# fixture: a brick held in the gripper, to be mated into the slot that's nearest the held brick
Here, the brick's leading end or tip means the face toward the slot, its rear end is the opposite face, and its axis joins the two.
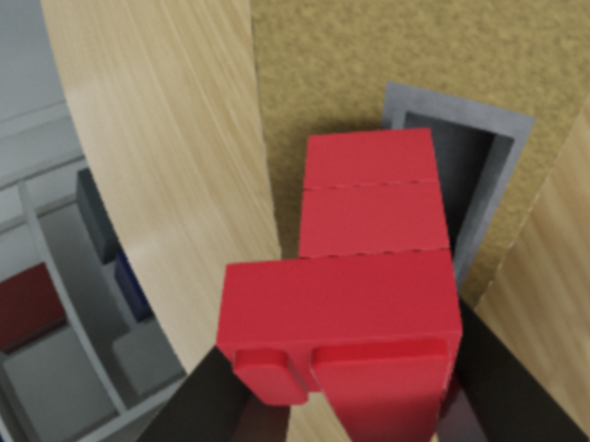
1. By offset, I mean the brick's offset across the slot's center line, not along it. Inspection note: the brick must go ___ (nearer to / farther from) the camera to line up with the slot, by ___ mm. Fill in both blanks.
Farther from, 2.8 mm
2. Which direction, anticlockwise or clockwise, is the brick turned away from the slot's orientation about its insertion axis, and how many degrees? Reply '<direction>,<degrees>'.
anticlockwise,8
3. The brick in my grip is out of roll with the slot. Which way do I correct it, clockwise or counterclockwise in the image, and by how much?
Clockwise, by 8°.
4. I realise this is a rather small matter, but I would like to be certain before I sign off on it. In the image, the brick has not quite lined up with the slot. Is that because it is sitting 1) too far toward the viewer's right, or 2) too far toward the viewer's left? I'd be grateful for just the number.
2
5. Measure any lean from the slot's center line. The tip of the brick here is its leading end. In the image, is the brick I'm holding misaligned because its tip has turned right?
No
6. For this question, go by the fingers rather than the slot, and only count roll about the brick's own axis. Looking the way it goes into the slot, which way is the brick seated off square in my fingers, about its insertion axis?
Counterclockwise
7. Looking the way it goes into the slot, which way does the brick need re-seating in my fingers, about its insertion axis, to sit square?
Clockwise
